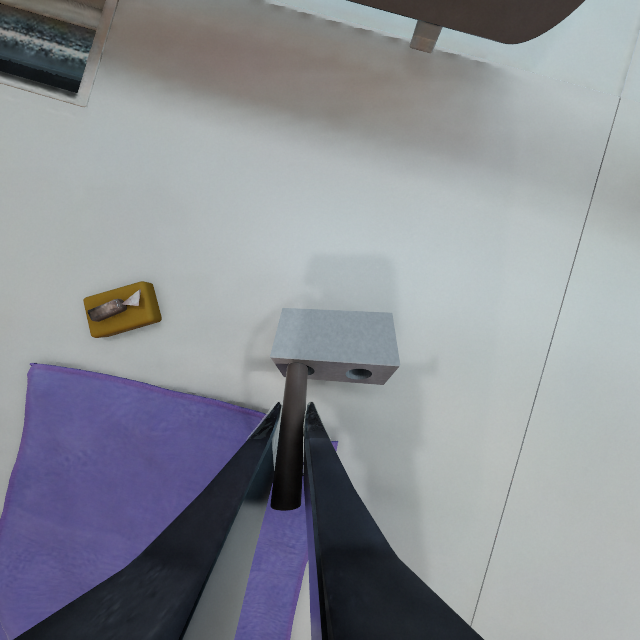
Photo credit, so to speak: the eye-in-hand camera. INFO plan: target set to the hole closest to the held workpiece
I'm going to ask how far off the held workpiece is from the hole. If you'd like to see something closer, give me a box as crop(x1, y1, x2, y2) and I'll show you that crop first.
crop(230, 330, 410, 510)
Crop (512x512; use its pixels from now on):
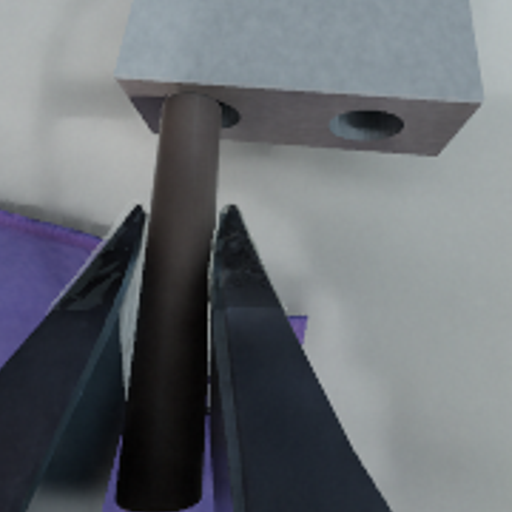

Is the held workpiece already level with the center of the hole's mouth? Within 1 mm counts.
yes

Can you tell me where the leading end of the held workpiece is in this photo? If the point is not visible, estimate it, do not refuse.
(192, 106)

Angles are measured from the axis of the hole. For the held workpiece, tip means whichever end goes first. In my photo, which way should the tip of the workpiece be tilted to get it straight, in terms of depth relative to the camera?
Toward the camera

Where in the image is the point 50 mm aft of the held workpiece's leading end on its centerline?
(165, 430)

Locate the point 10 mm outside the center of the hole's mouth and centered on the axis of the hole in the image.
(198, 162)

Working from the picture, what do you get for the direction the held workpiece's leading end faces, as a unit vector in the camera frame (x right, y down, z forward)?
[0.01, -0.81, 0.59]

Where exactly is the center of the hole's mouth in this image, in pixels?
(205, 114)

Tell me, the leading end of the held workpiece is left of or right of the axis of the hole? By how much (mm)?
left, 2.9 mm

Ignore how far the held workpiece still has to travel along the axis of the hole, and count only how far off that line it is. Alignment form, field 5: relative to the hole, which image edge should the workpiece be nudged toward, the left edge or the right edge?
Right edge

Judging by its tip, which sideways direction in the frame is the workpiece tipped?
Left

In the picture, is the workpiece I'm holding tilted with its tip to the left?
Yes

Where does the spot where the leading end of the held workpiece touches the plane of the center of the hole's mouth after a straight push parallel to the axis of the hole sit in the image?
(193, 103)
